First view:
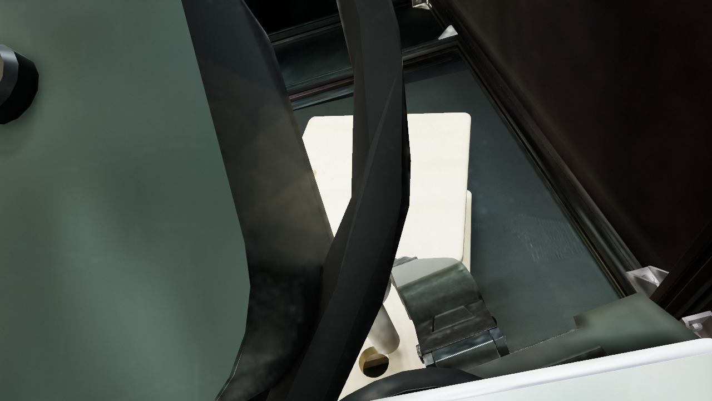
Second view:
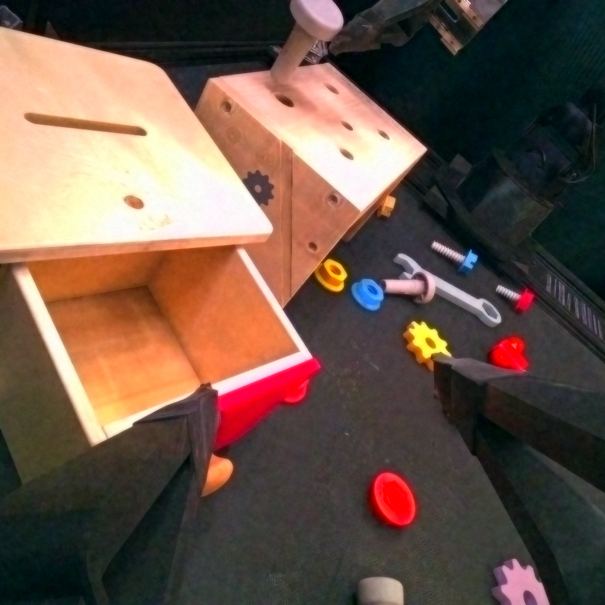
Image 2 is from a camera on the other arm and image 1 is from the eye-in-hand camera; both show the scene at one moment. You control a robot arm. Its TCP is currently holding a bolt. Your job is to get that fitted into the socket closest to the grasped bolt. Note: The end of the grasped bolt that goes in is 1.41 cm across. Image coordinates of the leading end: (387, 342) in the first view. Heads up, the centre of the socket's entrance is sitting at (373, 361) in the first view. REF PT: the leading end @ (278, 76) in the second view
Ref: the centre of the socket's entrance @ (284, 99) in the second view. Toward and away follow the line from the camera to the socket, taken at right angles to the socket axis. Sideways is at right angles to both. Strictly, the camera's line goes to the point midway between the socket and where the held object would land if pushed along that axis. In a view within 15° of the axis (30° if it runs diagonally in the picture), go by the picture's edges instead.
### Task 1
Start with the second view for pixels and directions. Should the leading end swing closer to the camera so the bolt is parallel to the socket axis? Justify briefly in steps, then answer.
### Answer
If it were straight, the bolt would be seen about 72° from end-on
It's seen about 58° from end-on
Its top leans 72 - 58 = 14° closer to the camera, so its leading end points farther from the camera
So: yes
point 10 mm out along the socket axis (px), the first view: (370, 355)
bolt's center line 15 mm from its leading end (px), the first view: (378, 326)
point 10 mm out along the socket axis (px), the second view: (291, 87)
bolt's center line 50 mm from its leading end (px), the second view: (316, 14)
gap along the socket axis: 11.0 mm
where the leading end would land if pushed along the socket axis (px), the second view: (270, 90)
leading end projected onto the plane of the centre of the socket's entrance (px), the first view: (390, 349)
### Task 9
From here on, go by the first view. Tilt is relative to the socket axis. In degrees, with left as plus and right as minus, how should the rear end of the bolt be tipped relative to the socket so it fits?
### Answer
-4°
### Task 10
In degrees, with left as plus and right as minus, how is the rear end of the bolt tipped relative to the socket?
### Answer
+4°
